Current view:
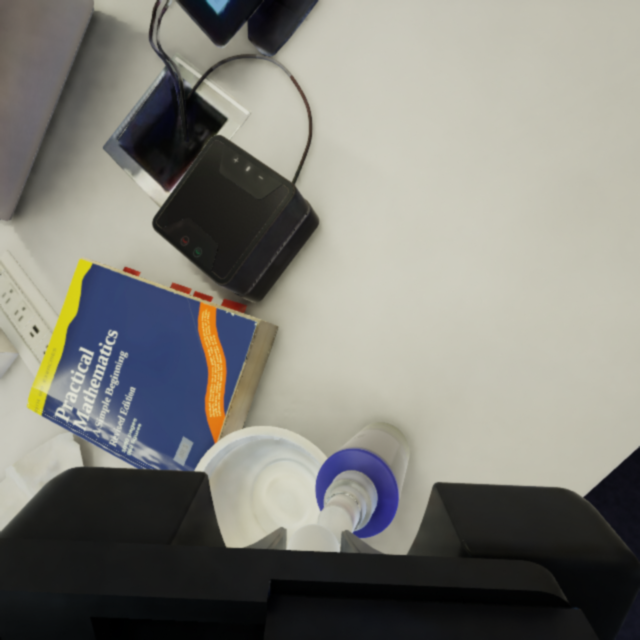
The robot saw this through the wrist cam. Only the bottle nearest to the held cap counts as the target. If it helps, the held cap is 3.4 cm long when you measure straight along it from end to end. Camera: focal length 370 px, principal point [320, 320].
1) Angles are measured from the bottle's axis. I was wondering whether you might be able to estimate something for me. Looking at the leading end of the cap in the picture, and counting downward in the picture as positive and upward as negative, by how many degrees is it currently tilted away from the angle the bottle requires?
+7°
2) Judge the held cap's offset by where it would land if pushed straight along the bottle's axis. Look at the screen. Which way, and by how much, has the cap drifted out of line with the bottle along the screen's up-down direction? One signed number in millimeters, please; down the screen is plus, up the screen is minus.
+3 mm
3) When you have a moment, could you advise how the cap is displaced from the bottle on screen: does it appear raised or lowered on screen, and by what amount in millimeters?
Lowered, 3 mm
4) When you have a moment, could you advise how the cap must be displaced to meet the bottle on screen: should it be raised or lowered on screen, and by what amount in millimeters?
Raised, 3 mm
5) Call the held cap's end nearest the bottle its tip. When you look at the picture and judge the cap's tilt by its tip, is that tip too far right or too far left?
The tip is too far left.
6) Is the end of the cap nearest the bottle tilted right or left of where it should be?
left
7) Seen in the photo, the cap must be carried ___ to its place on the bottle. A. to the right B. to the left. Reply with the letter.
A
